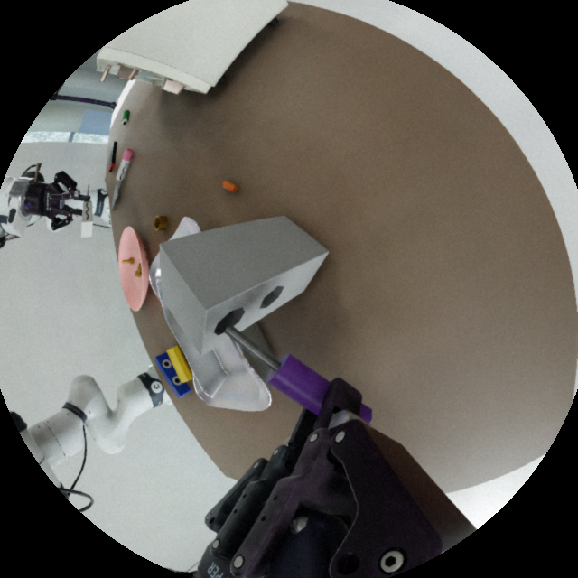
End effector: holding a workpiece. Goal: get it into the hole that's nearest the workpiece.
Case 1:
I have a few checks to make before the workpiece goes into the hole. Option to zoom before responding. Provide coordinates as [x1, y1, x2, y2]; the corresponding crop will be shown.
[160, 260, 350, 450]
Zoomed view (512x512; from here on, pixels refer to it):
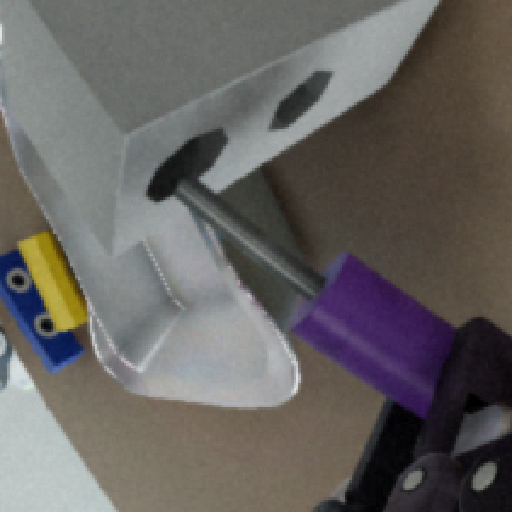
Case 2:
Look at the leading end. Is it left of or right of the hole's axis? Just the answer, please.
left
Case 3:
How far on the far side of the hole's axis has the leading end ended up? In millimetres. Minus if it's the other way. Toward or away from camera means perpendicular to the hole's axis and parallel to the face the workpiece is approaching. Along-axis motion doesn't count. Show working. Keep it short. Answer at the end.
Leading end at [179, 182], hole at [187, 166]
Gap along the axis ≈ 4.1 mm
Pushed straight in, it lands at [167, 168]
Its miss has a component of 11.7 px toward the camera
Scale that way ≈ 1.64 px/mm
Offset = 11.7 / 1.64 = 7.1 mm
Final answer: -7.1
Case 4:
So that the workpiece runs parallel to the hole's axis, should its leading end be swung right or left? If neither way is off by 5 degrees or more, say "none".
right
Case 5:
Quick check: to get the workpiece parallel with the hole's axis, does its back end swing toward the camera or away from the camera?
toward
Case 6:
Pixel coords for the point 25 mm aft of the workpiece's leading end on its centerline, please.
[274, 258]
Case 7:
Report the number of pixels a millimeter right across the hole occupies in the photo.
4.5
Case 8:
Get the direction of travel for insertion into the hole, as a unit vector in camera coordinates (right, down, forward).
[-0.70, -0.67, 0.27]
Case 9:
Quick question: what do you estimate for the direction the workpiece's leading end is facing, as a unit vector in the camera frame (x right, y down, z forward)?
[-0.79, -0.61, 0.04]
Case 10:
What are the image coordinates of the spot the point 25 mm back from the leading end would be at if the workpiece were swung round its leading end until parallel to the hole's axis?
[259, 273]
